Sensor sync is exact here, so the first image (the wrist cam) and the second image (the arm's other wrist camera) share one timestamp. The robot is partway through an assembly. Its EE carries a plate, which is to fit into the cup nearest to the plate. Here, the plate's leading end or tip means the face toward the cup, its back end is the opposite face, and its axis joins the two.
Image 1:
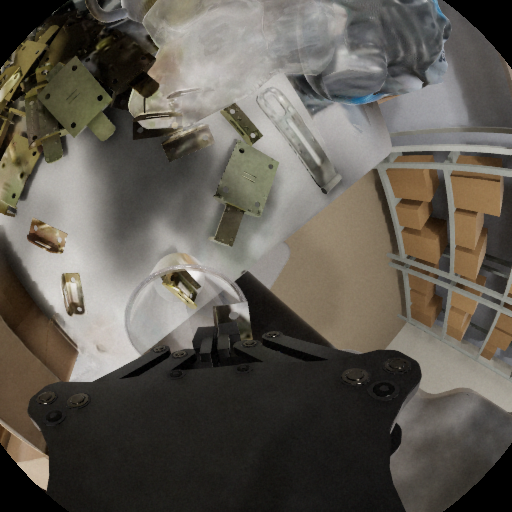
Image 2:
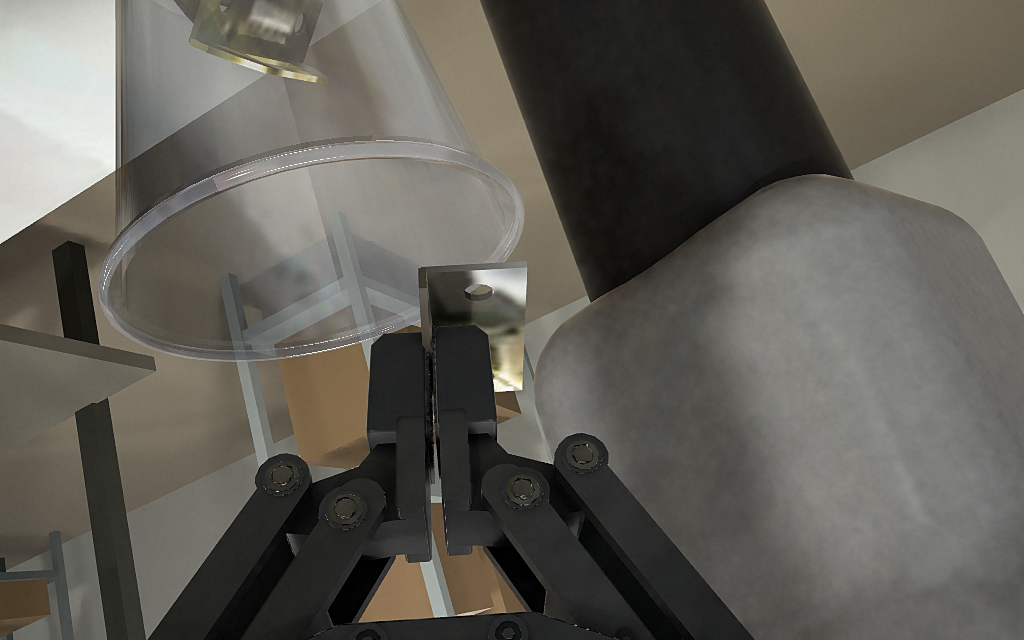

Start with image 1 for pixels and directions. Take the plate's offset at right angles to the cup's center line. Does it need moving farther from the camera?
No.

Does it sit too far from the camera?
Yes.

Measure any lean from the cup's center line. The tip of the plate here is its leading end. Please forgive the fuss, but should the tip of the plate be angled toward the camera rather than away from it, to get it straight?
Yes

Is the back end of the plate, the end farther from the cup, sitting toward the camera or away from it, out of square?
Toward the camera

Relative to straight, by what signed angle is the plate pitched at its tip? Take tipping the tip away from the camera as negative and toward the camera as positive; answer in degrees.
-12°

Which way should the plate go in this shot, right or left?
It should go left.

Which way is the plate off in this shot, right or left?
It's off to the right.

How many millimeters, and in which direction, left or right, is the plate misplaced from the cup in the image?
21.0 mm, right

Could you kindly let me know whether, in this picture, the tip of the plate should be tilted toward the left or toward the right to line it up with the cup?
The tip should be tilted toward the left.
